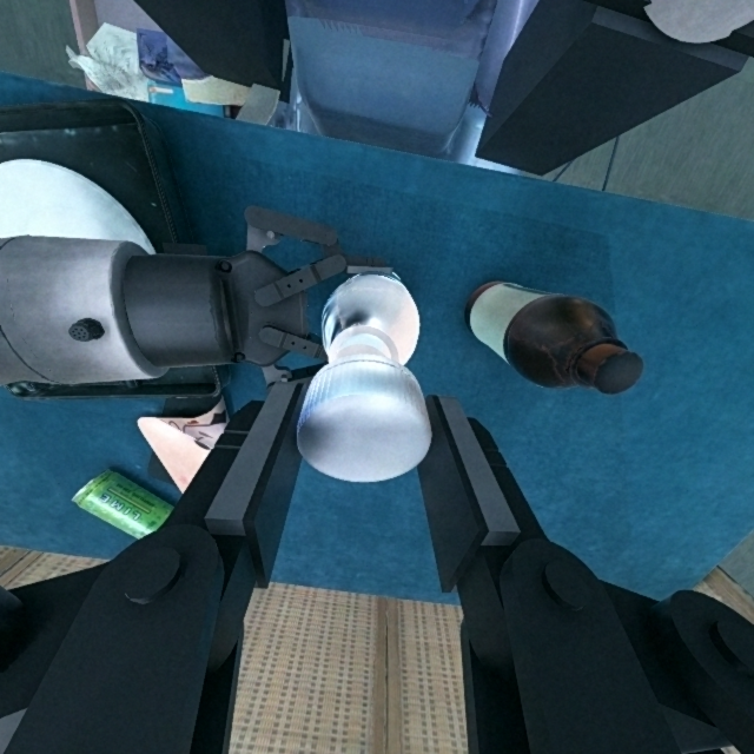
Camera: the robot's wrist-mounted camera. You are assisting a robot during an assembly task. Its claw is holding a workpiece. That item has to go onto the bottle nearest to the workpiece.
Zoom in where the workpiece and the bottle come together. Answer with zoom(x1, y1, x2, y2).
zoom(240, 300, 460, 520)
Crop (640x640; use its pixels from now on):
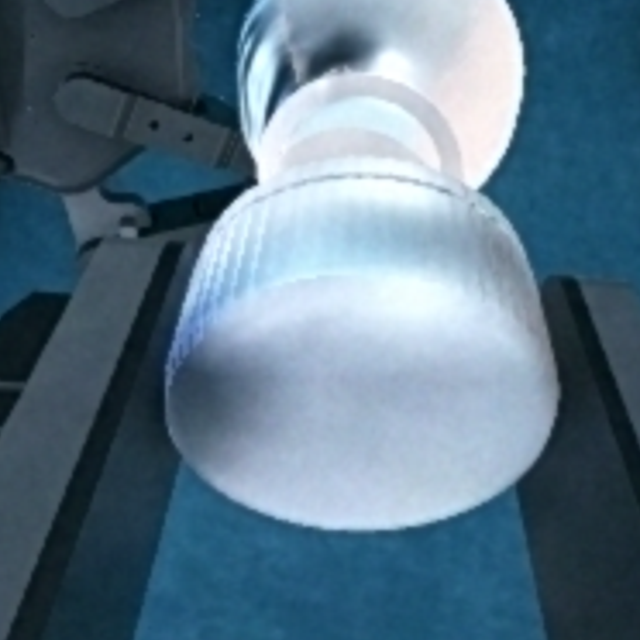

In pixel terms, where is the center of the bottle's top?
(351, 216)

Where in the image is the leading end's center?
(364, 289)

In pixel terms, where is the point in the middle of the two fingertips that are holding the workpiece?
(363, 382)

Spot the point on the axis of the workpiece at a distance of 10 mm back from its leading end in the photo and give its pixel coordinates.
(362, 367)

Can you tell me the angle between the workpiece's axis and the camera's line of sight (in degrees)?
44 degrees

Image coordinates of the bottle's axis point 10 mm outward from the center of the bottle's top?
(344, 247)

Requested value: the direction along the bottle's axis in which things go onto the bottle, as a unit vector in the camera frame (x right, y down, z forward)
[0.03, -0.40, 0.92]

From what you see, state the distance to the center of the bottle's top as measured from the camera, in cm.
11.1 cm

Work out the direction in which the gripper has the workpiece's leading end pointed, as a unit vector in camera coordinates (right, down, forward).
[-0.02, -0.63, 0.78]

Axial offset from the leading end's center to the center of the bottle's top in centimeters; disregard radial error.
3.11 cm

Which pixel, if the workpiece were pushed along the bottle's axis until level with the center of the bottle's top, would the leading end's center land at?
(380, 180)

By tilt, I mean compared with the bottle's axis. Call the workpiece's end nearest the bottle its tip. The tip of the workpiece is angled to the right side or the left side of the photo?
It is angled to the left side.

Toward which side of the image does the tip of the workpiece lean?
Left

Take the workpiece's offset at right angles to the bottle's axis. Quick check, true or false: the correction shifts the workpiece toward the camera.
False

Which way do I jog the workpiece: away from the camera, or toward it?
away

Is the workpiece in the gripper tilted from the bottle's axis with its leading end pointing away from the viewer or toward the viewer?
Toward
